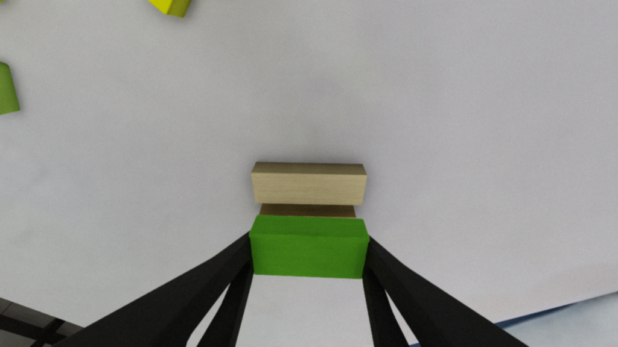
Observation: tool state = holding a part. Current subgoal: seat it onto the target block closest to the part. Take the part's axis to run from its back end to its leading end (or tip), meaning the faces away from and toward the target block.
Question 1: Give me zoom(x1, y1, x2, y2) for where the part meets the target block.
zoom(170, 117, 400, 347)
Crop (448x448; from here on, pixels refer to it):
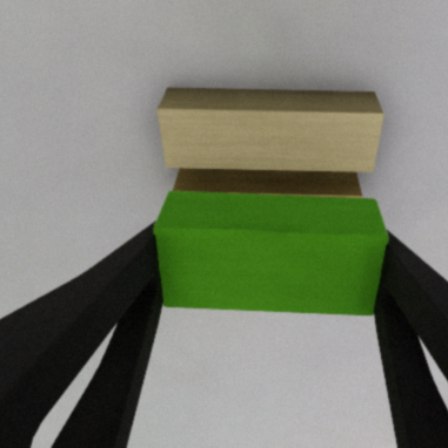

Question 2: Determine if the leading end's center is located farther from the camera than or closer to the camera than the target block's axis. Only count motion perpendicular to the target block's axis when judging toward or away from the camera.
farther

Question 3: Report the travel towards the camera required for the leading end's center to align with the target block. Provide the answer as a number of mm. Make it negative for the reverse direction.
10.0

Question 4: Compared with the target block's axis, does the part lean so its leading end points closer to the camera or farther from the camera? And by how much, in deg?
farther, 6 degrees

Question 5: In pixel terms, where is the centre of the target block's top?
(269, 142)

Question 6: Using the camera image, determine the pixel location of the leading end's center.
(270, 233)

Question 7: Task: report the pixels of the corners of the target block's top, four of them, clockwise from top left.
(155, 108), (385, 113), (373, 173), (164, 168)

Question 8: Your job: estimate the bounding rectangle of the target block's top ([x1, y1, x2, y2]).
[155, 108, 385, 173]

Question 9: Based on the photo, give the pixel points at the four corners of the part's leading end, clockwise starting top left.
(167, 189), (377, 197), (364, 273), (175, 265)

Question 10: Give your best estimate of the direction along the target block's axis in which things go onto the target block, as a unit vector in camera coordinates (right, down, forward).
[0.02, -0.52, 0.85]

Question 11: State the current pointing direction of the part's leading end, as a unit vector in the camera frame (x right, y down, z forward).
[0.03, -0.43, 0.90]

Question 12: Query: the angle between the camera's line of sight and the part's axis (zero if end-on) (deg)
42 degrees

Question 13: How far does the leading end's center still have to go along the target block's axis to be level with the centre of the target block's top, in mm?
30.2 mm

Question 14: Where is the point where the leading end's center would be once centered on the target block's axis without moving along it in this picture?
(267, 207)

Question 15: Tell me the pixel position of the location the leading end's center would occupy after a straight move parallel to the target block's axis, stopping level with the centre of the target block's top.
(272, 165)

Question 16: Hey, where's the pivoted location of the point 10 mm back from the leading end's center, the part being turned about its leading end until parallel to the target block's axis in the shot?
(270, 262)

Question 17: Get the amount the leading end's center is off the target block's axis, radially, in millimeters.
10.0 mm
